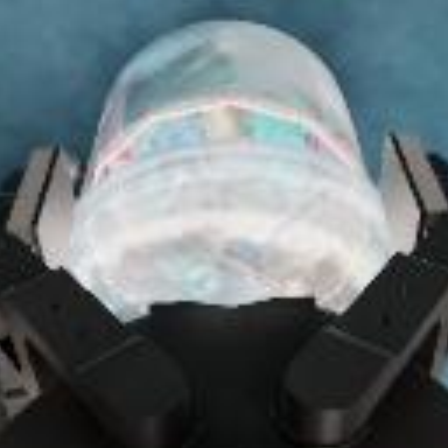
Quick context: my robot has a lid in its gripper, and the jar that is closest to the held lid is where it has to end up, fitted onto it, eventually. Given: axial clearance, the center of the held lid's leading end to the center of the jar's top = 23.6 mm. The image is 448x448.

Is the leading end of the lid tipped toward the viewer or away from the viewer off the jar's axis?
toward
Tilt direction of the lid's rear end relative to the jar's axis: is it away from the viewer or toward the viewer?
away
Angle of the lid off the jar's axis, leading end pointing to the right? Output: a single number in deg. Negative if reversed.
-1
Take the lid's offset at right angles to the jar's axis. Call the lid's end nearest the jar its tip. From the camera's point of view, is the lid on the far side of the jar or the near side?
The near side
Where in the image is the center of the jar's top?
[227, 233]
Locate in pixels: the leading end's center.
[230, 269]
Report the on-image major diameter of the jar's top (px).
283
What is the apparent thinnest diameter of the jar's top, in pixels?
232
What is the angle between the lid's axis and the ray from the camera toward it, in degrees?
50
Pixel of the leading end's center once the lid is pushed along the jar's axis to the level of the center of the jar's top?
[229, 224]
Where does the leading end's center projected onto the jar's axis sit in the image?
[228, 278]
